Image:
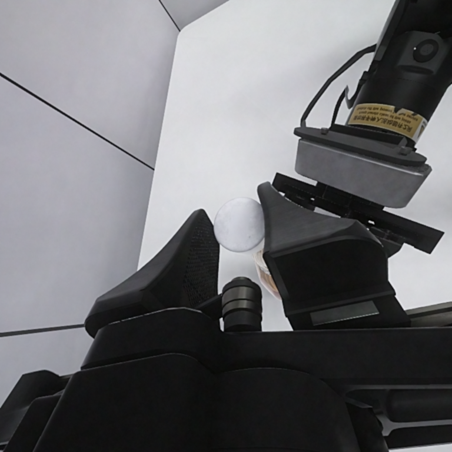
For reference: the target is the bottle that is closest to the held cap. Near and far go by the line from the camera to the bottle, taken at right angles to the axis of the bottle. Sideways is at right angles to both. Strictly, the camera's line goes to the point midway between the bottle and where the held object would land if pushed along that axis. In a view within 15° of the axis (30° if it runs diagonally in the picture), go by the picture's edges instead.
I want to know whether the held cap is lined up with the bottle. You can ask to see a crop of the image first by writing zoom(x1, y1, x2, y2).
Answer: zoom(190, 170, 330, 310)
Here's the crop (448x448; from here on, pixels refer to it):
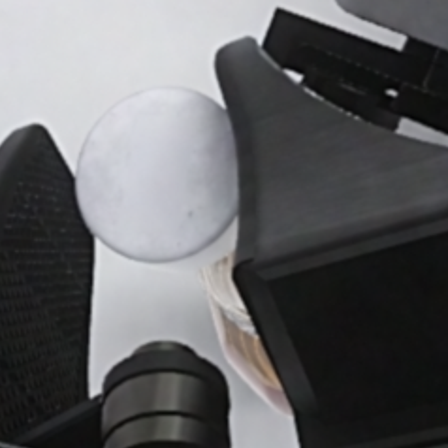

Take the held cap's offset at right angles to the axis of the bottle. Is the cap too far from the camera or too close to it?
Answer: Too far from the camera, by 16.5 mm.

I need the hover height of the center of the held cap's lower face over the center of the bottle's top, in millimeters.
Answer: 6.7 mm

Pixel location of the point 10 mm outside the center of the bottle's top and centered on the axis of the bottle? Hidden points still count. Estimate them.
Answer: (241, 240)

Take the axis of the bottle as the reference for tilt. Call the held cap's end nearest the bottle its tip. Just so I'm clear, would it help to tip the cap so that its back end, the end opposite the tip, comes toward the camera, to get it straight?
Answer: No

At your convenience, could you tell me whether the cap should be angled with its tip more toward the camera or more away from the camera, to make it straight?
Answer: Toward

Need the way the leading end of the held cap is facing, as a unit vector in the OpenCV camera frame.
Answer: [0.37, 0.24, 0.90]

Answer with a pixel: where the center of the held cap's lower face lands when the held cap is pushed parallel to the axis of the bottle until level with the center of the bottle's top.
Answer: (193, 196)

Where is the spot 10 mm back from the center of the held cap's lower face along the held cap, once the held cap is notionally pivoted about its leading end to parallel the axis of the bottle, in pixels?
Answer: (154, 173)

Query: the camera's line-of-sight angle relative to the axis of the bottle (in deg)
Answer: 20°

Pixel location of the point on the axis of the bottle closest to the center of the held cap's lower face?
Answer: (247, 243)

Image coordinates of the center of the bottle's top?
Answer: (260, 250)
